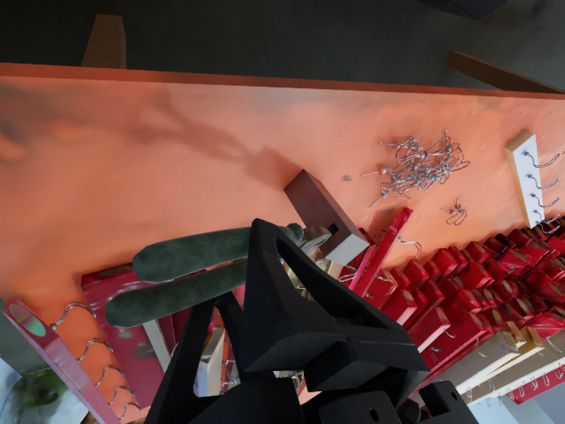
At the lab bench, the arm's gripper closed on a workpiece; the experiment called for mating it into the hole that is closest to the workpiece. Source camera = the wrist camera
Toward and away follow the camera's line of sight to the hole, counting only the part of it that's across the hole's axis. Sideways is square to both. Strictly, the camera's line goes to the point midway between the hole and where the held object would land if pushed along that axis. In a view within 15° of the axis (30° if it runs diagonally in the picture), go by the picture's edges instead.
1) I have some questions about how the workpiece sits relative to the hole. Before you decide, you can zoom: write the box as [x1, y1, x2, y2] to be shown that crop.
[270, 180, 370, 280]
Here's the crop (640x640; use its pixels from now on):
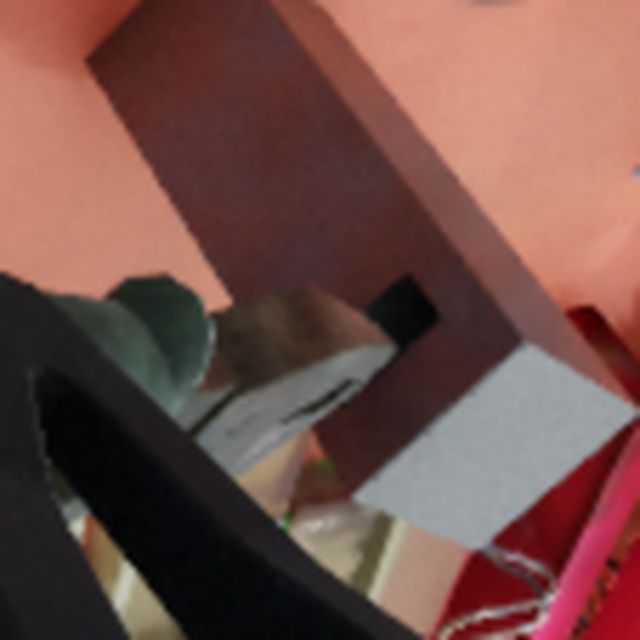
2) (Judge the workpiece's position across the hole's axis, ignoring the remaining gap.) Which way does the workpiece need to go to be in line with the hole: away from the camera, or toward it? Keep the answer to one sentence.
It needs to go away from the camera.
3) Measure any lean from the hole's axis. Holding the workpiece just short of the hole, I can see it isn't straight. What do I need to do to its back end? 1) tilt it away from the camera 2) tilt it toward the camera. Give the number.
1
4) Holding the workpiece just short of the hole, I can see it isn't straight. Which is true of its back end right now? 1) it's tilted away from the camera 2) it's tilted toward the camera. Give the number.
2
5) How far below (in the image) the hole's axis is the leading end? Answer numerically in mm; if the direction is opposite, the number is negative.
2.4
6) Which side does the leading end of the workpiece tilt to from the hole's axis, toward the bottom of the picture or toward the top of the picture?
Up
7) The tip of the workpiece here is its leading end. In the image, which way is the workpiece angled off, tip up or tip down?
Tip up
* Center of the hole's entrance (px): (374, 339)
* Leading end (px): (368, 357)
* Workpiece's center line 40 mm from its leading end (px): (220, 398)
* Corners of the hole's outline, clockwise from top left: (309, 360), (408, 269), (442, 317), (340, 409)
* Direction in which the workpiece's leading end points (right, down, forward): [0.55, -0.05, 0.83]
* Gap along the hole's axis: 3.9 mm
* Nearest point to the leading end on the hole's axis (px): (358, 330)
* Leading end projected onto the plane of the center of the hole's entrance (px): (384, 365)
